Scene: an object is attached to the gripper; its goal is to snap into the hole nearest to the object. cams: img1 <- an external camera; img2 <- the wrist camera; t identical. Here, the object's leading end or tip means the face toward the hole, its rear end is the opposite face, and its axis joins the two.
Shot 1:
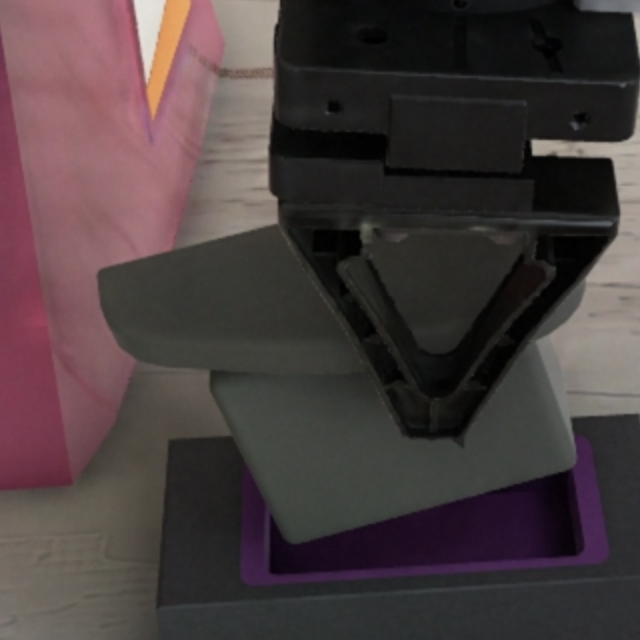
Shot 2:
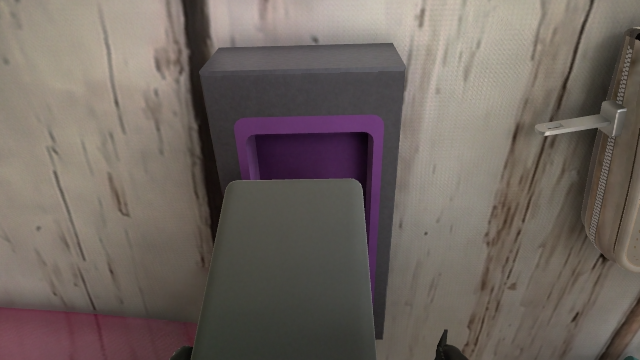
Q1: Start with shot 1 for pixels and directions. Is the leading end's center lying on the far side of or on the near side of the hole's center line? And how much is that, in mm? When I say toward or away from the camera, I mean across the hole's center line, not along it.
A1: far side, 3.4 mm
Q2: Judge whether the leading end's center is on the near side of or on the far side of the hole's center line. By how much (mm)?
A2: far side, 3.4 mm
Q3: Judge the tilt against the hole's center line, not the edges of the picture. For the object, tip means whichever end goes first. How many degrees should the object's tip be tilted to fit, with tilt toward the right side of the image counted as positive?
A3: -16°
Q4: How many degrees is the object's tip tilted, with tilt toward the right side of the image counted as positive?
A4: 16°
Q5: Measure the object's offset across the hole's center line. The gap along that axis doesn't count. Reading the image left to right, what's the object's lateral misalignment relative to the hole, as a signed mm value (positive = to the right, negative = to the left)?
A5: +1.8 mm
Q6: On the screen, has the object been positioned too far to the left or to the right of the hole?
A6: It has been positioned too far to the right.
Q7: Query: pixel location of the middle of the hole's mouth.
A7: (422, 506)
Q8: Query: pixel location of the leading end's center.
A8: (429, 460)
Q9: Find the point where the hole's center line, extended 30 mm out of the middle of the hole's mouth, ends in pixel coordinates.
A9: (420, 411)
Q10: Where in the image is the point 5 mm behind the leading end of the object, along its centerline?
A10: (422, 445)
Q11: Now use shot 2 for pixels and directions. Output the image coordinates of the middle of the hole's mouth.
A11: (313, 230)
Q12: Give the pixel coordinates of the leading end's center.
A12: (302, 248)
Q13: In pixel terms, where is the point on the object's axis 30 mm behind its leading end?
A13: (298, 344)
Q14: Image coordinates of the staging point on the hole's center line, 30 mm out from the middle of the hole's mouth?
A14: (311, 297)
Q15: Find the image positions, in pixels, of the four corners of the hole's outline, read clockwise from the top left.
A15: (244, 134), (374, 131), (366, 302), (268, 303)
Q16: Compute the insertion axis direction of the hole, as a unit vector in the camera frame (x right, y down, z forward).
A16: [0.01, -0.53, 0.85]
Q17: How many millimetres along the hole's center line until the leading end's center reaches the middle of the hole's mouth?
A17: 11.6 mm
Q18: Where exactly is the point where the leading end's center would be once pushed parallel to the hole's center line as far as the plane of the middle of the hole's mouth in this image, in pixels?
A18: (303, 225)
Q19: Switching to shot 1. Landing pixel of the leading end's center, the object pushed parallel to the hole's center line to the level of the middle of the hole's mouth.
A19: (430, 496)
